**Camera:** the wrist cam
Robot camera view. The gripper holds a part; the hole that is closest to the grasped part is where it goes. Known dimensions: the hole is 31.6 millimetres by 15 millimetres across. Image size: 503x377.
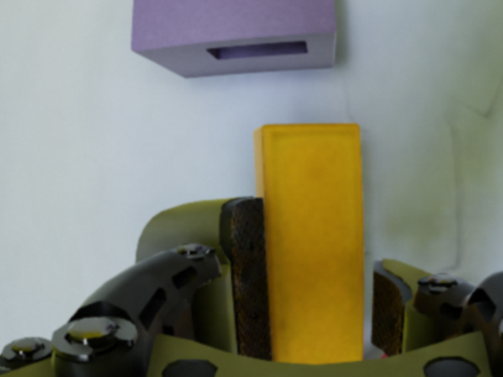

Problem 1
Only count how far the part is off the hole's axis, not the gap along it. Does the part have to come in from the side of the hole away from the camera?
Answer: No

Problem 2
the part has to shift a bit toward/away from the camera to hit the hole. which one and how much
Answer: away, 10.6 mm

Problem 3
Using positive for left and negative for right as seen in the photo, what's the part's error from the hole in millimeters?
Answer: -13.7 mm

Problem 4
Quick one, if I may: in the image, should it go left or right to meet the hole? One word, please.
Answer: left
